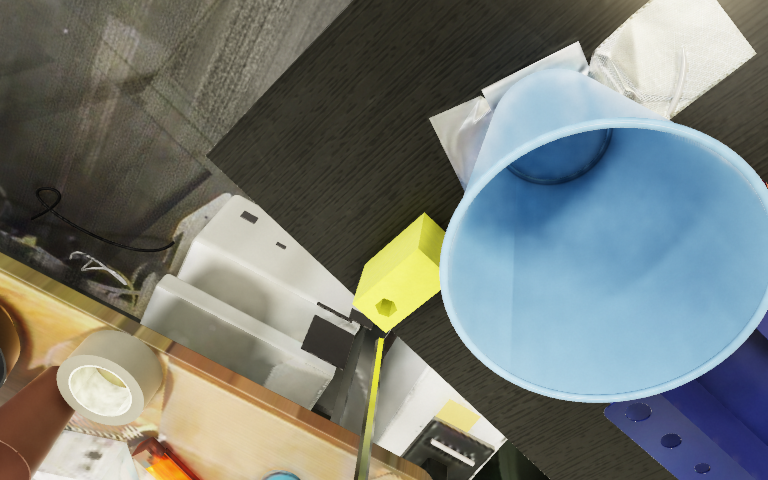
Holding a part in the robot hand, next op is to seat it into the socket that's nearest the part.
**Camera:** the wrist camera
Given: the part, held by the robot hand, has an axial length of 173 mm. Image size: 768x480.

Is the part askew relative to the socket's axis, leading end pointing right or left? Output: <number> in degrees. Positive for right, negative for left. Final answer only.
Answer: -0.8
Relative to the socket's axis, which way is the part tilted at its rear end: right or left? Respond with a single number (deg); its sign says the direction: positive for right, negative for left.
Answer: 0.8
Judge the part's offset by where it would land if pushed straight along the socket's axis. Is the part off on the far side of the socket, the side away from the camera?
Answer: Yes
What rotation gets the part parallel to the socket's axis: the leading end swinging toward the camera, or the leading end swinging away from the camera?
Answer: Toward
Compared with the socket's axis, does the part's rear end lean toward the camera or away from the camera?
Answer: Toward
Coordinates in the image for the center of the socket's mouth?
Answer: (386, 307)
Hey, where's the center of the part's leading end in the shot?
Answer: (380, 341)
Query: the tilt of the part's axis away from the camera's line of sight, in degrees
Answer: 29.4°
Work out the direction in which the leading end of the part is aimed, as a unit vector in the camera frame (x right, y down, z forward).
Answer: [0.09, -0.33, 0.94]
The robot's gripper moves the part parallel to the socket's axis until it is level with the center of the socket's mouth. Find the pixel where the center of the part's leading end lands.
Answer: (384, 322)
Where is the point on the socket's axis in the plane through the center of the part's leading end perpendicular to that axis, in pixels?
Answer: (381, 326)
